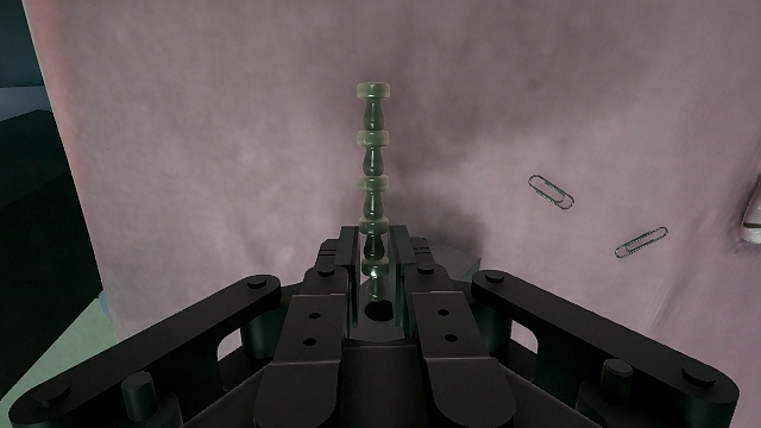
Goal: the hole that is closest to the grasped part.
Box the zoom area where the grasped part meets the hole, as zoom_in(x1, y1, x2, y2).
zoom_in(250, 180, 430, 360)
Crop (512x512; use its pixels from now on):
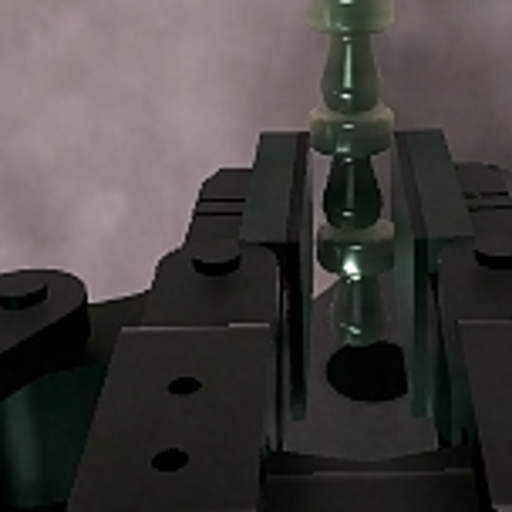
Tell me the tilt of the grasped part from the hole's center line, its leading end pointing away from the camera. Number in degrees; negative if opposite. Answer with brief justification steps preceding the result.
If it were straight, the grasped part would be seen about 52° from end-on
It's seen about 66° from end-on
Its rear end leans 66 - 52 = 14° further from the camera, so its leading end points nearer to the camera
=> -14
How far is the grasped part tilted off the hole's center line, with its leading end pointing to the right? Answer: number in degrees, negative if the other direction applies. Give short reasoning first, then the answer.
Leading end at (359, 338)
30 mm back along its center line: (356, 128)
If it were straight, that would be at (360, 149)
The difference has a component of 4.9 px to the left
At about 7.69 px/mm, that's 4.9 / 7.69 = 0.6 mm
Its rear end leans asin(0.6 / 30) = 1° that way, so its leading end points to the right
=> 1
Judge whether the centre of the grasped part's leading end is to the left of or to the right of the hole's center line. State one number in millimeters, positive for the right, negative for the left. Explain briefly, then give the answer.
Leading end at (359, 338), hole at (372, 370)
Gap along the axis ≈ 5.6 mm
Pushed straight in, it lands at (359, 370)
Its miss has a component of 13.5 px to the left
Scale that way ≈ 7.11 px/mm
Offset = 13.5 / 7.11 = 1.9 mm
=> -1.9
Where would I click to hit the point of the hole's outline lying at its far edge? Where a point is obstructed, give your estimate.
(372, 340)
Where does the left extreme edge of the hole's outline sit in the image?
(324, 370)
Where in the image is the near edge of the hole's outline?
(372, 402)
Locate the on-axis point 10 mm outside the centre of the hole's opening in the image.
(373, 312)
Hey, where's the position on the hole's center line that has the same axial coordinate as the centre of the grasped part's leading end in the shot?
(373, 338)
